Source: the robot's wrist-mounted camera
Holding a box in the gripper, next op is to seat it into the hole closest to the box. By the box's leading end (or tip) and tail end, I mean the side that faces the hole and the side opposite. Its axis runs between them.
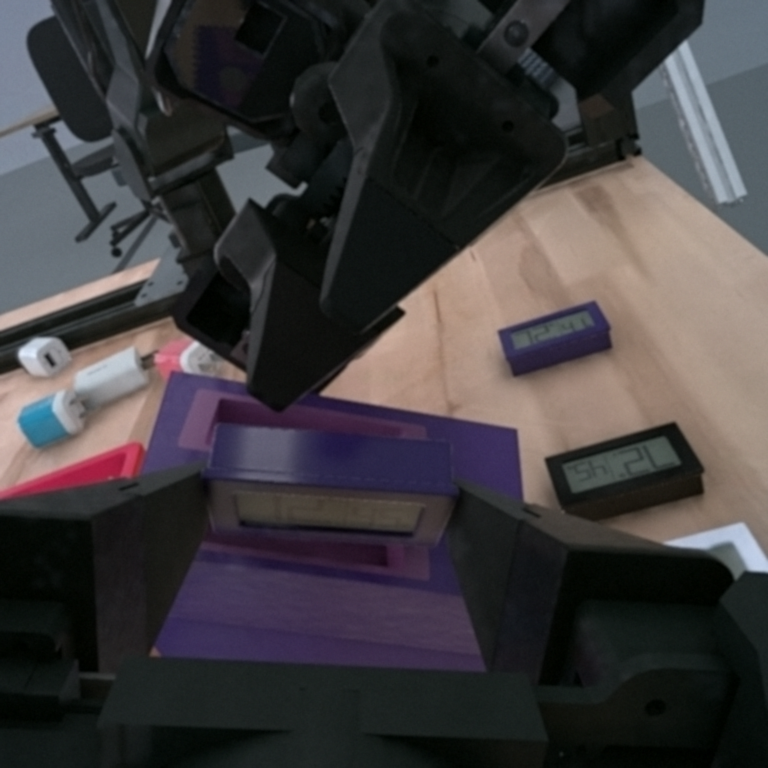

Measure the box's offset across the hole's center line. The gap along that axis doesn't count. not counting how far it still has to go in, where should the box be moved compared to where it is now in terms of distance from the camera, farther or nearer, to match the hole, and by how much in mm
farther, 1 mm
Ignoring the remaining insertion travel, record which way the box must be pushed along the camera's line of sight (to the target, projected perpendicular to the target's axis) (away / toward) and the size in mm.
Away, 1 mm
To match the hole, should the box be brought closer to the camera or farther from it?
Farther
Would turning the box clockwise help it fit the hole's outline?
Yes.
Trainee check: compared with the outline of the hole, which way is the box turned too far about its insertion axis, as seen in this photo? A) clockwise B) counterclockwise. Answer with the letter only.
B
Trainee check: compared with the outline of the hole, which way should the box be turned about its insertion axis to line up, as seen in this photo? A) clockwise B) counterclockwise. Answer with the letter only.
A
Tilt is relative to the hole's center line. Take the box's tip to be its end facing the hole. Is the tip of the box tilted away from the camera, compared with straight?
Yes
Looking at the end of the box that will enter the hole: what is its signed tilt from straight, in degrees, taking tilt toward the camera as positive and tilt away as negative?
-7°
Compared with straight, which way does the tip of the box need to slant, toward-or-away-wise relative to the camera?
Toward the camera
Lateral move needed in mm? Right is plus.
-7 mm
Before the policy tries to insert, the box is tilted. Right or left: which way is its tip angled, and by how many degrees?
Right, 5 degrees
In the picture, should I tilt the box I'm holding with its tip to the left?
Yes
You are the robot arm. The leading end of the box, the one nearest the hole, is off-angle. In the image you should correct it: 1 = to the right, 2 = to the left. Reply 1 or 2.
2
